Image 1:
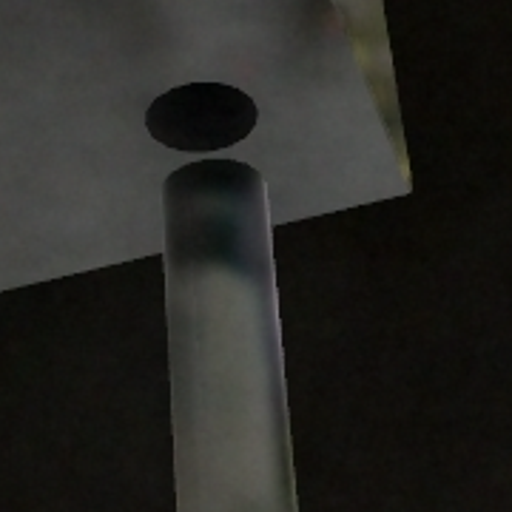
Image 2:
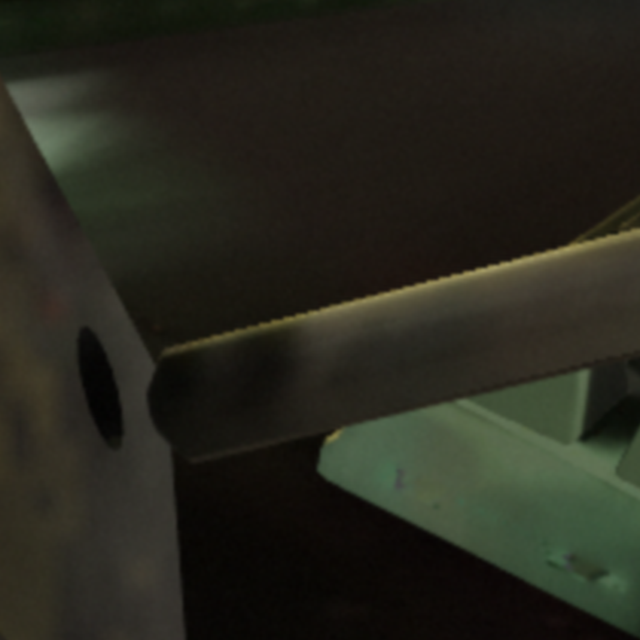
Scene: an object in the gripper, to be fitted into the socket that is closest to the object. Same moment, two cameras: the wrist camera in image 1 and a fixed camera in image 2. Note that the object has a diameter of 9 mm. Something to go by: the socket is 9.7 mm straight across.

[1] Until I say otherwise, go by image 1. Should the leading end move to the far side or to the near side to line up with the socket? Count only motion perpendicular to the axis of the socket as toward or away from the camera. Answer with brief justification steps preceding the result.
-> Image 1: leading end at (212, 171), socket at (201, 118)
Image 2: leading end at (155, 412), socket at (101, 388)
Let g be the gap along the axis, d the offset away from image 1's camera, and s the offset to the right in image 1
s ≈ 0.5 mm
In image 1 it looks 4.7 mm out along the axis: 0.79 g + 0.62 d = 4.7
In image 2 it looks 2.8 mm across the axis (down is positive): 0.84 d - 0.54 s = 2.8
Solving: g = 3.1 mm, d = 3.7 mm
So: near side
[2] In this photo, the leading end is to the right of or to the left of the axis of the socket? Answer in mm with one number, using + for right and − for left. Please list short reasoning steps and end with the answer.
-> Leading end at (212, 171), socket at (201, 118)
Gap along the axis ≈ 3.1 mm
Pushed straight in, it lands at (209, 143)
Its miss has a component of 6.0 px right
Scale that way ≈ 11.5 px/mm
Offset = 6.0 / 11.5 = 0.5 mm
So: 0.5
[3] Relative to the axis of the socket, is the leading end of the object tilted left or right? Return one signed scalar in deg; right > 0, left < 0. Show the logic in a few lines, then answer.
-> Leading end at (212, 171)
20 mm back along its center line: (226, 372)
If it were straight, that would be at (228, 372)
The difference has a component of 1.3 px left
At about 12.46 px/mm, that's 1.3 / 12.46 = 0.1 mm
Its rear end leans asin(0.1 / 20) = 0° that way
So: 0
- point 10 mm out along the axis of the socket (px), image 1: (209, 213)
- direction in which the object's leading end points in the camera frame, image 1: [-0.06, -0.84, 0.54]
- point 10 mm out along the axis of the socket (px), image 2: (226, 357)
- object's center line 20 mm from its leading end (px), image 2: (404, 350)
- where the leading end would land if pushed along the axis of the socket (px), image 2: (118, 421)
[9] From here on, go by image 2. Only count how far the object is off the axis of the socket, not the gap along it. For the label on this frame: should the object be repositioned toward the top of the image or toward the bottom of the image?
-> Top
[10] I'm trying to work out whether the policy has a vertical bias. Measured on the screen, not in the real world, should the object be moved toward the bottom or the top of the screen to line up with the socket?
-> Top
